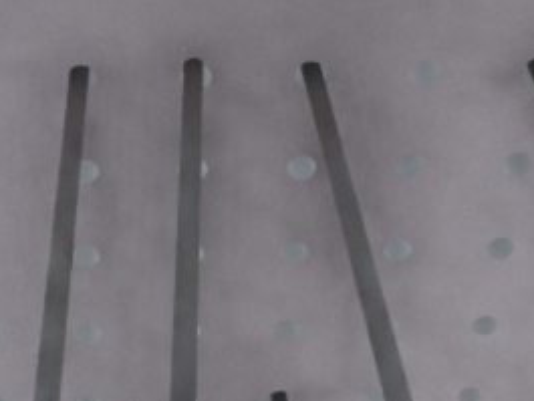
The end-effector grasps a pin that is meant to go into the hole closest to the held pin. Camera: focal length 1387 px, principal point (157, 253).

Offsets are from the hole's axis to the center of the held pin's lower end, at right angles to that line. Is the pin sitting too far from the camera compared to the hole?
No
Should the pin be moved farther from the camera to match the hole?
Yes
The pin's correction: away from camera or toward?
Away from the camera.
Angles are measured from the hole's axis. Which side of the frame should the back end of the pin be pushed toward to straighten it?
Right
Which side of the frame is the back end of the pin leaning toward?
Left
